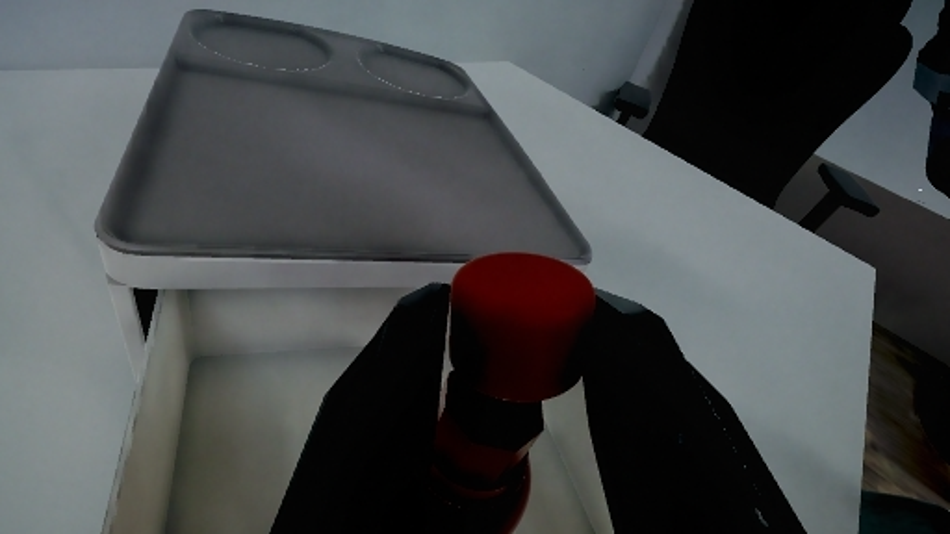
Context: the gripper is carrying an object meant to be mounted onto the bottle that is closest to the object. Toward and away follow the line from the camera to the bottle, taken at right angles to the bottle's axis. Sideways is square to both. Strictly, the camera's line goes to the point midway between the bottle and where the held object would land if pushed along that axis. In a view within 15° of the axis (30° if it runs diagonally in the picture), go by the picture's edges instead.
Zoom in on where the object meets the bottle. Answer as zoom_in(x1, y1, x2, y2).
zoom_in(380, 270, 640, 530)
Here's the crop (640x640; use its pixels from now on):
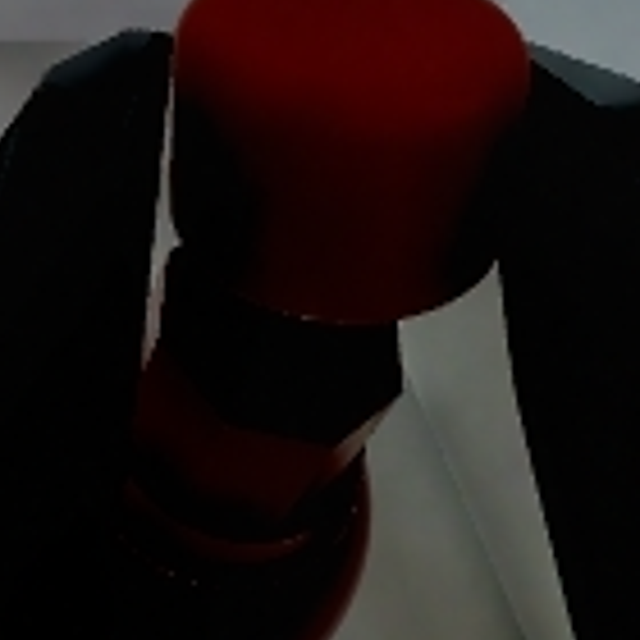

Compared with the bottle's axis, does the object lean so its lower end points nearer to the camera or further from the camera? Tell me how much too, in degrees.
nearer, 7°

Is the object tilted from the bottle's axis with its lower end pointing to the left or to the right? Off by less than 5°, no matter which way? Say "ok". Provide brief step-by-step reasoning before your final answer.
Lower end at [334, 210]
20 mm back along its center line: [353, 18]
If it were straight, that would be at [418, 59]
The difference has a component of 78.1 px to the left
At about 12.09 px/mm, that's 78.1 / 12.09 = 6.5 mm
Its upper end leans asin(6.5 / 20) = 19° that way, so its lower end points to the right
Answer: right

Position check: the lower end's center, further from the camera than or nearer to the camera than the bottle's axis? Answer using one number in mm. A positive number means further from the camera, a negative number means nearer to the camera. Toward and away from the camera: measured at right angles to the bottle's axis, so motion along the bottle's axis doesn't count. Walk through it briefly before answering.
Lower end at [334, 210], bottle at [284, 318]
Gap along the axis ≈ 9.7 mm
Pushed straight on, it lands at [300, 271]
Its miss has a component of 47.9 px further from the camera
Scale that way ≈ 8.17 px/mm
Offset = 47.9 / 8.17 = 5.9 mm
Answer: 5.9

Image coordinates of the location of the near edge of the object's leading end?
[268, 311]

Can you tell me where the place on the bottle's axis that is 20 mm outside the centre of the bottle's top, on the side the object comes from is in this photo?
[360, 183]

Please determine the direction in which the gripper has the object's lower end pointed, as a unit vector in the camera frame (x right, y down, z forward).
[-0.04, 0.90, 0.43]

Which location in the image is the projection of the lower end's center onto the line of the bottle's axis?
[319, 257]
